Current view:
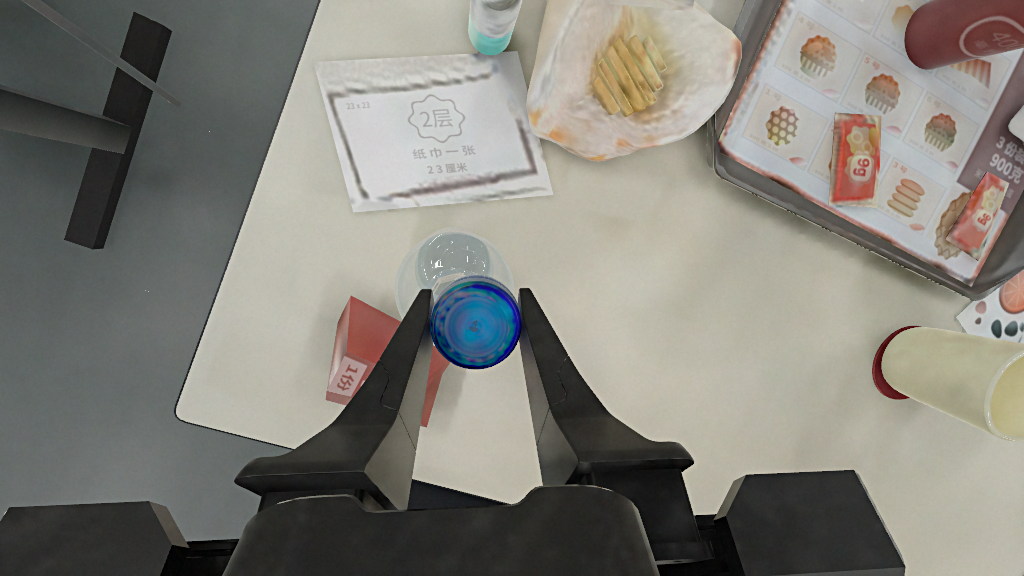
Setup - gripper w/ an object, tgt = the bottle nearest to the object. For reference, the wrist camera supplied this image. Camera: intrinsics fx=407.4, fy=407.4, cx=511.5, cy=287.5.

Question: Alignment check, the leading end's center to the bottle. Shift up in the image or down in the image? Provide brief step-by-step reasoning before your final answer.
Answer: Leading end at x=476, y=316, bottle at x=456, y=304
Gap along the axis ≈ 37.4 mm
Pushed straight on, it lands at x=471, y=297
Its miss has a component of 6.4 px up in the image
Scale that way ≈ 2.09 px/mm
Offset = 6.4 / 2.09 = 3.1 mm
Answer: down

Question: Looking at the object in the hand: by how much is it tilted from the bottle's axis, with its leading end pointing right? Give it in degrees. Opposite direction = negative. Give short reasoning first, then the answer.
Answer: Leading end at x=476, y=316
10 mm back along its center line: x=476, y=323
If it were straight, that would be at x=478, y=323
The difference has a component of 1.8 px left
At about 2.82 px/mm, that's 1.8 / 2.82 = 0.6 mm
Its tail end leans asin(0.6 / 10) = 3° that way, so its leading end points right
Answer: 3

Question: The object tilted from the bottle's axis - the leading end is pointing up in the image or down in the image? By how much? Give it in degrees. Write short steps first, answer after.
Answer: Leading end at x=476, y=316
10 mm back along its center line: x=476, y=323
If it were straight, that would be at x=478, y=323
The difference has a component of 0.0 px down in the image
At about 2.73 px/mm, that's 0.0 / 2.73 = 0.0 mm
Its tail end leans asin(0.0 / 10) = 0° that way
Answer: 0°

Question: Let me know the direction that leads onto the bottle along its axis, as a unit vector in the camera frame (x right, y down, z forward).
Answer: [-0.14, -0.17, 0.98]

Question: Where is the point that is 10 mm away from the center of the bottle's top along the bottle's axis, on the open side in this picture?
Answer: x=456, y=309

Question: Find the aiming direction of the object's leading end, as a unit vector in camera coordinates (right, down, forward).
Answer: [-0.08, -0.17, 0.98]
